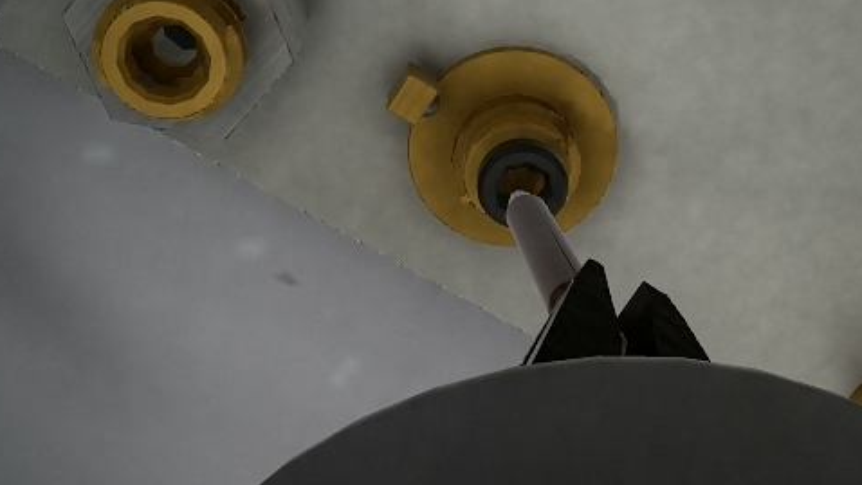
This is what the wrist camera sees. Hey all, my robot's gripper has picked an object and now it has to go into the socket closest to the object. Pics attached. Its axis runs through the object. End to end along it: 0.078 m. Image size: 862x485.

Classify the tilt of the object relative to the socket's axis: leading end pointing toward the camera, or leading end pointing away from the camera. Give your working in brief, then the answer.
Leading end at [518, 198]
30 mm back along its center line: [543, 246]
If it were straight, that would be at [530, 269]
The difference has a component of 19.3 px toward the camera
At about 5.4 px/mm, that's 19.3 / 5.4 = 3.6 mm
Its rear end leans asin(3.6 / 30) = 7° that way, so its leading end points away from the camera
Final answer: Away
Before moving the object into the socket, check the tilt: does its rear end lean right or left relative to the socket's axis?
Right
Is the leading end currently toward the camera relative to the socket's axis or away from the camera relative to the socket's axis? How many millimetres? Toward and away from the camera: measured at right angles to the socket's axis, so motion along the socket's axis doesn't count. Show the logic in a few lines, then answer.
Leading end at [518, 198], socket at [523, 189]
Gap along the axis ≈ 6.5 mm
Pushed straight in, it lands at [516, 185]
Its miss has a component of 5.1 px toward the camera
Scale that way ≈ 4.74 px/mm
Offset = 5.1 / 4.74 = 1.1 mm
Final answer: 1.1 mm toward
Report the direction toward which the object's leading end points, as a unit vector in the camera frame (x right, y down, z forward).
[-0.16, -0.27, 0.95]
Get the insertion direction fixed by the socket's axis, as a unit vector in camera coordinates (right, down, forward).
[-0.09, -0.40, 0.91]
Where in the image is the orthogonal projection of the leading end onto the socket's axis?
[525, 202]
